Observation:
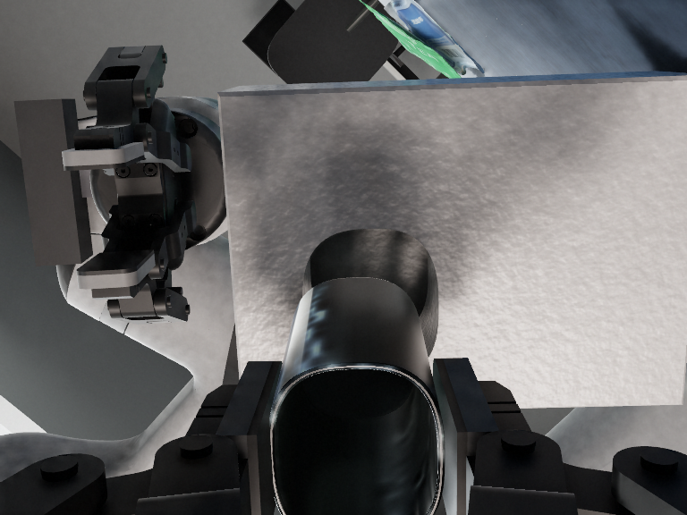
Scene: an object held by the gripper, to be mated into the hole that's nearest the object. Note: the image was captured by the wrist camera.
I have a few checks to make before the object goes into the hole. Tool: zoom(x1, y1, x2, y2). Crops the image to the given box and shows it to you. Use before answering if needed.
zoom(210, 125, 600, 515)
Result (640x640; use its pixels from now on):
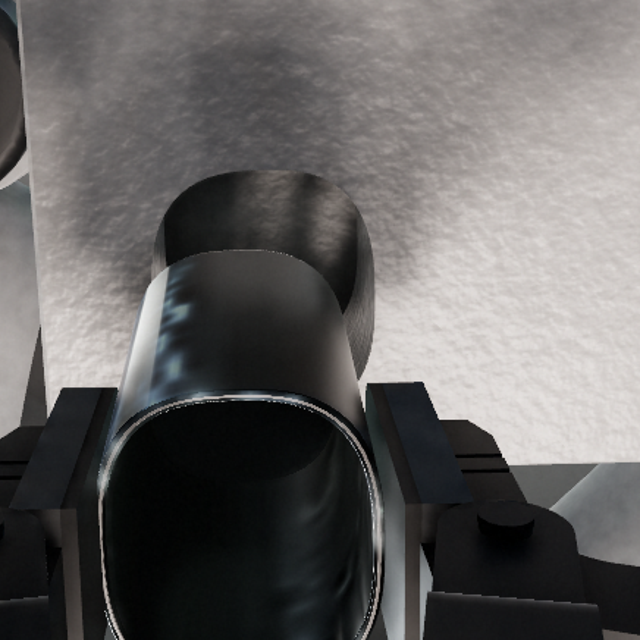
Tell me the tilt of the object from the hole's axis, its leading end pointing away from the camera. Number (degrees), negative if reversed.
-1
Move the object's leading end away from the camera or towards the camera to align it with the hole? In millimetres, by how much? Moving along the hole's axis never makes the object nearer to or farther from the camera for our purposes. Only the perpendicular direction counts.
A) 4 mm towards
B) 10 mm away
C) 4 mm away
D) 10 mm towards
D
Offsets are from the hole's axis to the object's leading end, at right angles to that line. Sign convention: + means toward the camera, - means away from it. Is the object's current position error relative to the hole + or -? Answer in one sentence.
The error is -.
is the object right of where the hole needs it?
no
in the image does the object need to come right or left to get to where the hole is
right
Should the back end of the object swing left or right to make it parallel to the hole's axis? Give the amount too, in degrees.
0°
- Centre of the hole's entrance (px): (263, 298)
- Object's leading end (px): (240, 367)
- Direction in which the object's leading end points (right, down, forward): [0.02, -0.28, 0.96]
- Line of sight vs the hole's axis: 19°
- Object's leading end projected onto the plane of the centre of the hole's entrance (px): (240, 362)
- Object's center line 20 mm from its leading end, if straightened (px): (240, 425)
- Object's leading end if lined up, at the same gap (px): (263, 303)
